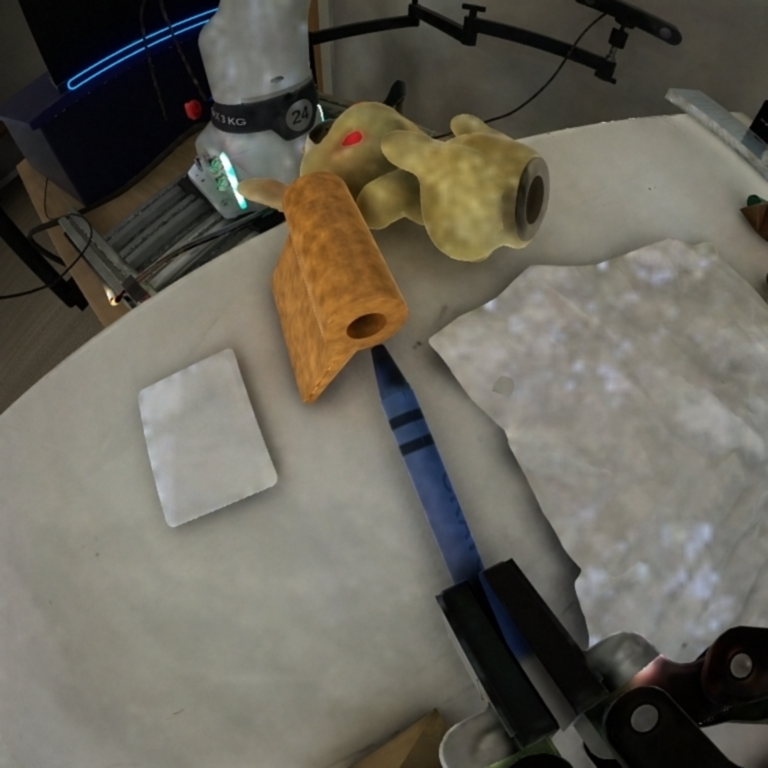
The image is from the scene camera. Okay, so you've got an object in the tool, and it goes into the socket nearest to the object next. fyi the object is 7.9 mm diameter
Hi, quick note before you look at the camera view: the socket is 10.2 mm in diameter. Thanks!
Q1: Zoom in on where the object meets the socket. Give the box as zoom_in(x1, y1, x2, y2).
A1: zoom_in(300, 260, 490, 450)
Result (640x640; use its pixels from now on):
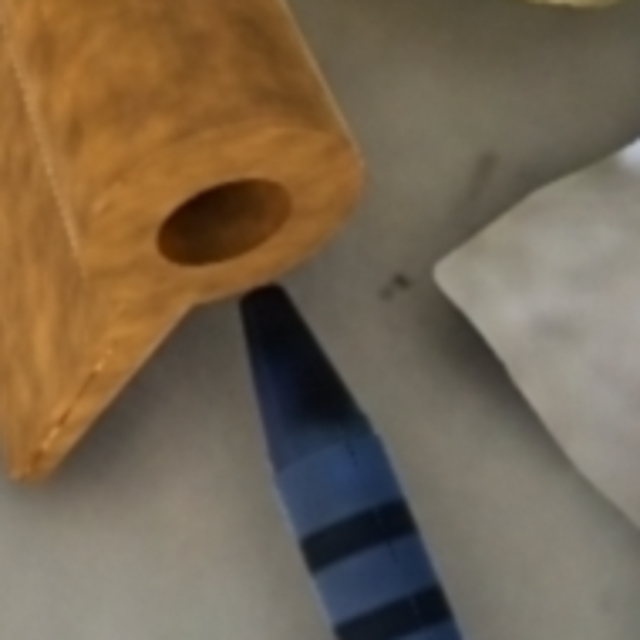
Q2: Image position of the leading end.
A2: (258, 292)
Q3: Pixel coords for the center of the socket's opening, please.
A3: (224, 223)
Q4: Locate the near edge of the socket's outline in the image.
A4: (210, 187)
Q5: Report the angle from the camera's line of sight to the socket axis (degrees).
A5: 59°
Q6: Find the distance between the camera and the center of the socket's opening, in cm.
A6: 9.2 cm
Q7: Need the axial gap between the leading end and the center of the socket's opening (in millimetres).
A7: 6.3 mm
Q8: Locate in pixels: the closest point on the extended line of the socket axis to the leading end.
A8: (253, 296)
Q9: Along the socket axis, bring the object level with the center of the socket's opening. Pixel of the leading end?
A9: (229, 219)
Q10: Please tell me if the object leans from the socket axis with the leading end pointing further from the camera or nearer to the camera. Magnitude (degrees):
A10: Nearer, 10°
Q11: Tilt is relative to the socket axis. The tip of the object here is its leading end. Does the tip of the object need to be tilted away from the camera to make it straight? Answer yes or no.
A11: yes
